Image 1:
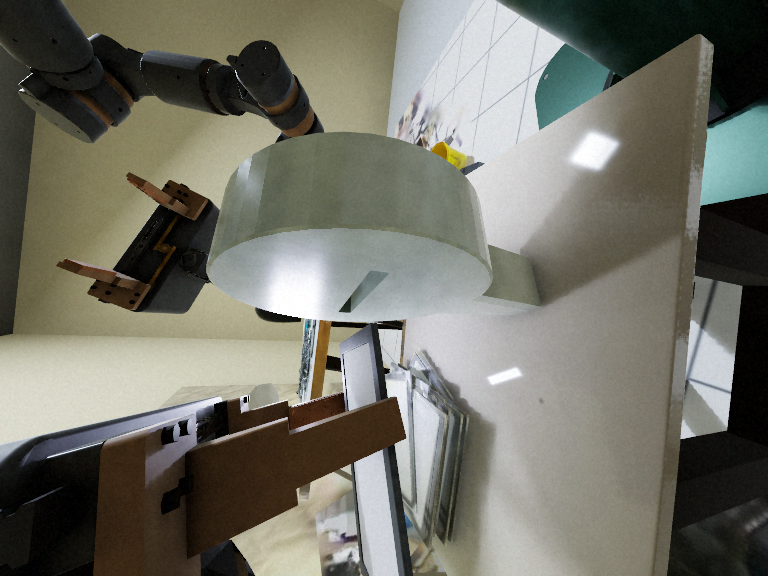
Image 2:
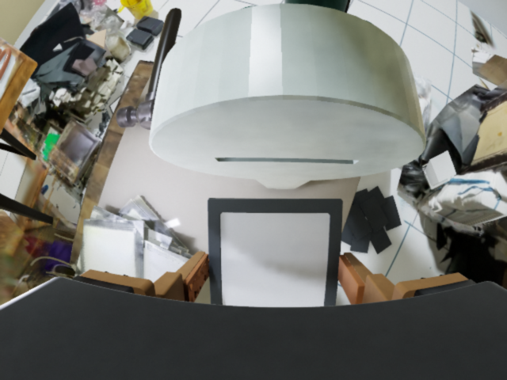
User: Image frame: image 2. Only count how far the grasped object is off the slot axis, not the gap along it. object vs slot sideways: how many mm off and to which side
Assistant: 6 mm, left
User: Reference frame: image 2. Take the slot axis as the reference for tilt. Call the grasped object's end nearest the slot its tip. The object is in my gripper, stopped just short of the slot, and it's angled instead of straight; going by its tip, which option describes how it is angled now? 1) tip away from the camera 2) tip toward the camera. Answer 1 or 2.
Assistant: 2
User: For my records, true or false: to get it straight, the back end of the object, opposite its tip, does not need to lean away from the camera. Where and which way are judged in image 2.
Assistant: True
